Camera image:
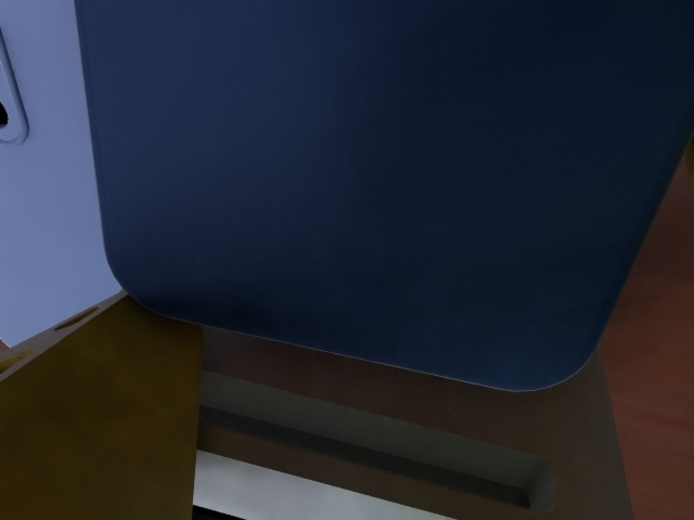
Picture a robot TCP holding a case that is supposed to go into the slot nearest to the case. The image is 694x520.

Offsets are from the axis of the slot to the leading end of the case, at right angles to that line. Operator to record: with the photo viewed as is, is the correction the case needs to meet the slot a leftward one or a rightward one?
Rightward
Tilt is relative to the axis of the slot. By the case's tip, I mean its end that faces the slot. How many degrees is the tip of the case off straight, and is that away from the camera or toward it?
12°, toward the camera
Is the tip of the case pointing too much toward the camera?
Yes
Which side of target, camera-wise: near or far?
Far.
